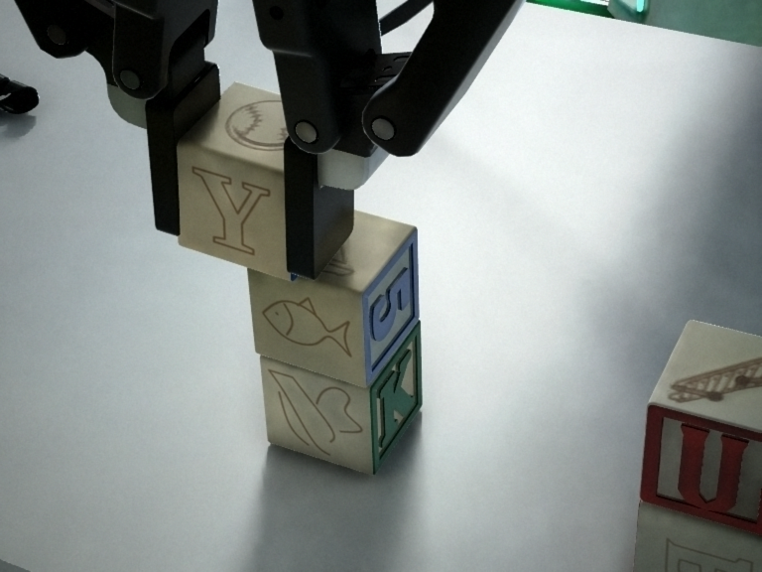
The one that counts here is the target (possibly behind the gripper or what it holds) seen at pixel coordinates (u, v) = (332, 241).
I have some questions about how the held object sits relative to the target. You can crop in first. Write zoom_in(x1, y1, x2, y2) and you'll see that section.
zoom_in(30, 0, 470, 440)
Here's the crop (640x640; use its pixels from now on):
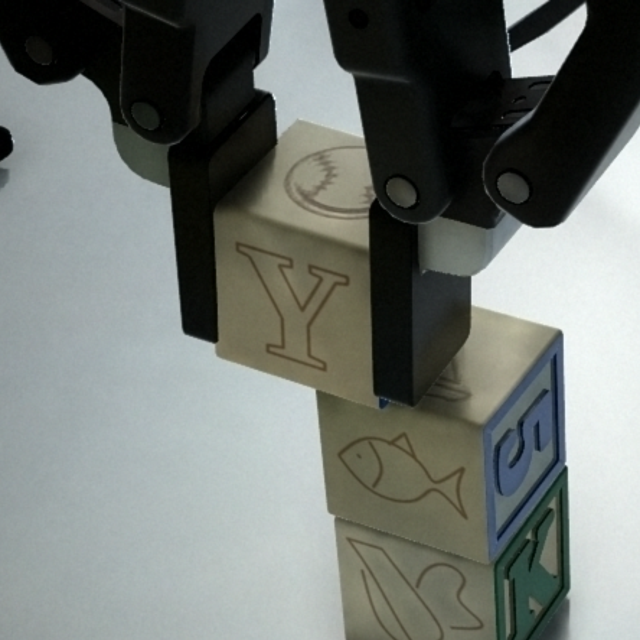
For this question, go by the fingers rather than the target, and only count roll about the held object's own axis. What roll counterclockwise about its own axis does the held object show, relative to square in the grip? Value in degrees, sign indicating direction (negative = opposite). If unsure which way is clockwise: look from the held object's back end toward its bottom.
0
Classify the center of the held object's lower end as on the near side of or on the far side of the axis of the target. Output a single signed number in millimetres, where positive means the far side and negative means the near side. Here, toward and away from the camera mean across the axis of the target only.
2.3
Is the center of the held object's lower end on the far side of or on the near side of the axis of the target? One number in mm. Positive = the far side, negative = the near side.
2.3
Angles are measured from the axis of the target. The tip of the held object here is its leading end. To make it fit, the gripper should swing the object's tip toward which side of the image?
Right
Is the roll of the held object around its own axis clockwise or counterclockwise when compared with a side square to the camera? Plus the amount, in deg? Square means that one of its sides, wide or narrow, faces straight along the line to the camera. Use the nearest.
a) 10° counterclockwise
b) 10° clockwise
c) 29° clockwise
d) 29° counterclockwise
c
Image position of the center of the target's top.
(439, 351)
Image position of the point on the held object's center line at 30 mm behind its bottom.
(338, 183)
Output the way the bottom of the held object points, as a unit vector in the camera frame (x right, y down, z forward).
[-0.02, 0.78, 0.62]
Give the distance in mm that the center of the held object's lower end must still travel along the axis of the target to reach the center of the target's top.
2.5 mm
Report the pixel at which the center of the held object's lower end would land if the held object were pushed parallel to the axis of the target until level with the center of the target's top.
(342, 350)
